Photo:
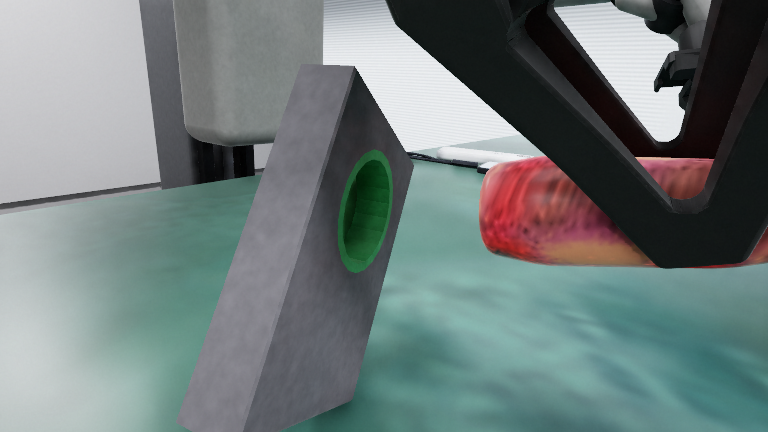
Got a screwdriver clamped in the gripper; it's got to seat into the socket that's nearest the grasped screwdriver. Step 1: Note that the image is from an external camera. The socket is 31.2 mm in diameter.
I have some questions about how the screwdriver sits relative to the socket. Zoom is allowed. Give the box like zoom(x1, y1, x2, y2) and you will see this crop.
zoom(280, 0, 640, 360)
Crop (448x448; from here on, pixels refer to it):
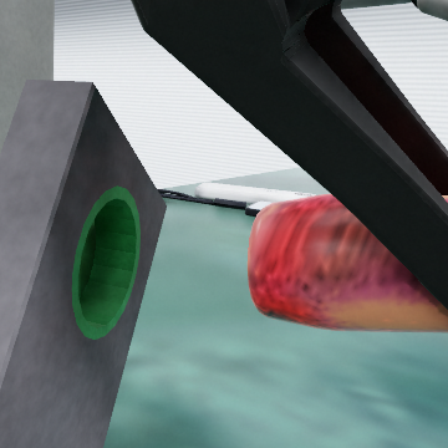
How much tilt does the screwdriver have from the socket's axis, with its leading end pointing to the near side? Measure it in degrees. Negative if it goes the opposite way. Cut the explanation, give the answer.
-10
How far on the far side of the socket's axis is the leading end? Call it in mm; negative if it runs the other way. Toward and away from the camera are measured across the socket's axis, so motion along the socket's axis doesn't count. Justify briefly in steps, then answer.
Leading end at (260, 260), socket at (110, 263)
Gap along the axis ≈ 33.1 mm
Pushed straight in, it lands at (131, 239)
Its miss has a component of 16.2 px to the far side
Scale that way ≈ 1.54 px/mm
Offset = 16.2 / 1.54 = 10.5 mm
=> +10.5
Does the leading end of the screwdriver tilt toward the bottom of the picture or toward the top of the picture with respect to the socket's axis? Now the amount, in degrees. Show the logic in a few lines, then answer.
Leading end at (260, 260)
20 mm back along its center line: (354, 262)
If it were straight, that would be at (353, 275)
The difference has a component of 12.7 px toward the top of the picture
At about 4.63 px/mm, that's 12.7 / 4.63 = 2.7 mm
Its back end leans asin(2.7 / 20) = 8° that way, so its leading end points toward the bottom of the picture
=> down, 8 degrees
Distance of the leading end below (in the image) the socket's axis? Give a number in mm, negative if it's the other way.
-6.9
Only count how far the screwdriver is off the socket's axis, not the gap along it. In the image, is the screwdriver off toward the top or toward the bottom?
Top
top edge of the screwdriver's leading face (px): (262, 206)
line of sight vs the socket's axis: 66 degrees
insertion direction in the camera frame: [-0.91, -0.17, 0.37]
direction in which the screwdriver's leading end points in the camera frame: [-0.86, -0.03, 0.52]
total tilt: 12 degrees
